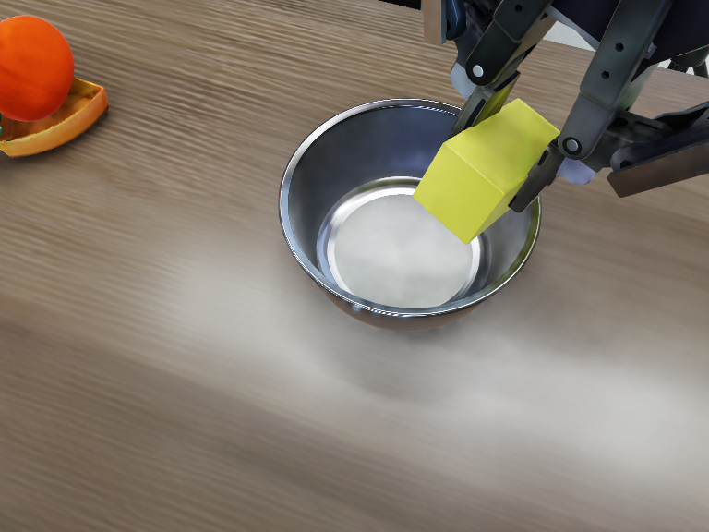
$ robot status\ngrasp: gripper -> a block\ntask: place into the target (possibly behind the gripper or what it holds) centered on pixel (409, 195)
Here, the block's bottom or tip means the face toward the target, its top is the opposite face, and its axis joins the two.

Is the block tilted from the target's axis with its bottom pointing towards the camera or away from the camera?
towards
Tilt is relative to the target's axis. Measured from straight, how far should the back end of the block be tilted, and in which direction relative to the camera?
14°, toward the camera
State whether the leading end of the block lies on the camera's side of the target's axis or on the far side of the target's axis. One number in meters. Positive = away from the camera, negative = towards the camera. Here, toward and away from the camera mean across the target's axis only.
-0.0042
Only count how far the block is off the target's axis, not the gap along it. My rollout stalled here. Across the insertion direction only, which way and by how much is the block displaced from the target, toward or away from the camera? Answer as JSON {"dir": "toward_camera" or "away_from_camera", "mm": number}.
{"dir": "toward_camera", "mm": 4.2}
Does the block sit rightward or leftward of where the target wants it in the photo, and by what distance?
Rightward, 27.9 mm
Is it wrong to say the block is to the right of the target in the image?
No
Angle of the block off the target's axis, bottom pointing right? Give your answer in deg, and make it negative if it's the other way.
-18
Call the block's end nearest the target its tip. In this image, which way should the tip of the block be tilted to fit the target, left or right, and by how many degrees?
Right, 18 degrees
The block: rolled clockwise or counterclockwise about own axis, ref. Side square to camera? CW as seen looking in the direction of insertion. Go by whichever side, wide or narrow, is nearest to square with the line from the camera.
clockwise
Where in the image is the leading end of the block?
(475,193)
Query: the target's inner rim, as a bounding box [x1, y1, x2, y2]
[285, 102, 535, 309]
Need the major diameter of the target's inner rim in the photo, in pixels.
250 px
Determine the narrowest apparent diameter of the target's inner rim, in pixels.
207 px
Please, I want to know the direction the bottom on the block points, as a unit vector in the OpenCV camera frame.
[-0.33, 0.59, 0.74]
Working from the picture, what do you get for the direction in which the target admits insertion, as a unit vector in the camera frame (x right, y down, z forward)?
[0.02, 0.48, 0.88]
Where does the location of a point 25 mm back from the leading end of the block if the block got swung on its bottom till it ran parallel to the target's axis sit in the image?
(486,154)
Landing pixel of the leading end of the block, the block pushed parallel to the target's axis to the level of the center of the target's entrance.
(470,213)
